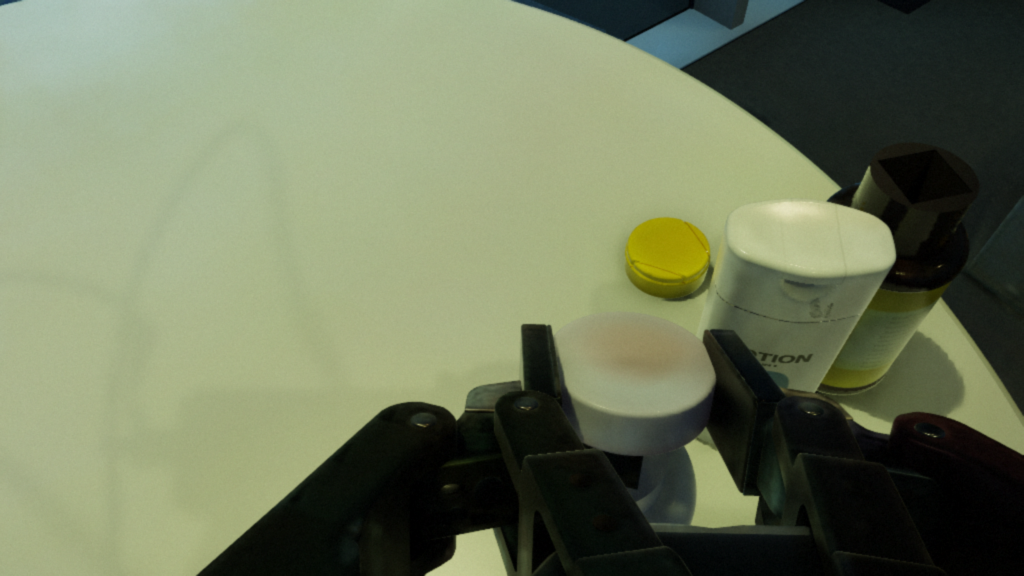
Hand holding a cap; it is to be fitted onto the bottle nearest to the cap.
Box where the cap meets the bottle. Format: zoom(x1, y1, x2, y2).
zoom(410, 246, 740, 576)
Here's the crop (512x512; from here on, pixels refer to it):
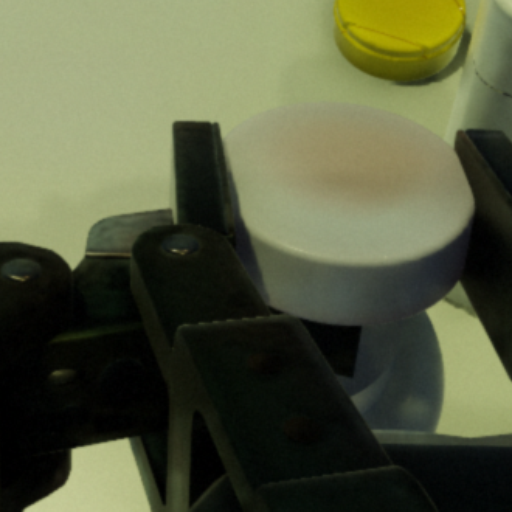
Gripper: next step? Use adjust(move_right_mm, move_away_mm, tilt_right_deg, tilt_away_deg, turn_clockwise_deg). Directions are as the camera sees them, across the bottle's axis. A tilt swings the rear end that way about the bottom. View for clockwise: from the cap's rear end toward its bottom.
adjust(-3.5, -0.3, 1, -21, 0)
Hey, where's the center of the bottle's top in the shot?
[303, 308]
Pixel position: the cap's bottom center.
[334, 234]
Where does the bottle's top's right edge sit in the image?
[403, 324]
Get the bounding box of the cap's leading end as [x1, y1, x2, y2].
[207, 157, 465, 328]
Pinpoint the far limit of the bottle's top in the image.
[314, 222]
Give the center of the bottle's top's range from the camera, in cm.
19.6 cm
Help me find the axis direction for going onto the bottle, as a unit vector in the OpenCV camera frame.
[0.06, 0.61, 0.79]
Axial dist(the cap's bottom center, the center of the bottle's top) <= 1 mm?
no
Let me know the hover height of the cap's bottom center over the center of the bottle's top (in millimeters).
28 mm
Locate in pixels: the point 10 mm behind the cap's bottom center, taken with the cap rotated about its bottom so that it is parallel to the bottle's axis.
[339, 202]
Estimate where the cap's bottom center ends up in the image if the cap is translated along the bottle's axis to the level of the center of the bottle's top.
[323, 309]
